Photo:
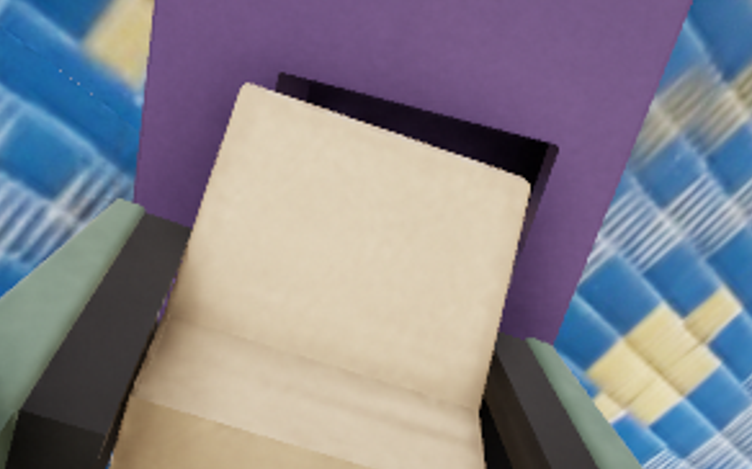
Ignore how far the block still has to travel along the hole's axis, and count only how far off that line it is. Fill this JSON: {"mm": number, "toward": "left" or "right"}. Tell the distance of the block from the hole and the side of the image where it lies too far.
{"mm": 4.0, "toward": "left"}
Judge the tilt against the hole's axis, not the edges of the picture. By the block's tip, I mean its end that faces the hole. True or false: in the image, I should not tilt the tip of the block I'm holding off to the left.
True
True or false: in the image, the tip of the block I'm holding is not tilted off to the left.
False
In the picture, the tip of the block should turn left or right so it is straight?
right
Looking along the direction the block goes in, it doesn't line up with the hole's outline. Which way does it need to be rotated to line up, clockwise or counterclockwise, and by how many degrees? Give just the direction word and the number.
counterclockwise 6.8
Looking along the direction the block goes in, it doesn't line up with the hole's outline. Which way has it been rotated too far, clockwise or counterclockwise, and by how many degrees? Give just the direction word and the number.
clockwise 6.8
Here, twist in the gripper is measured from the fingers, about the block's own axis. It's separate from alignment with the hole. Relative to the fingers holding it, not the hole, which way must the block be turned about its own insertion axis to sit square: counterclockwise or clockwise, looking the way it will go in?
Clockwise
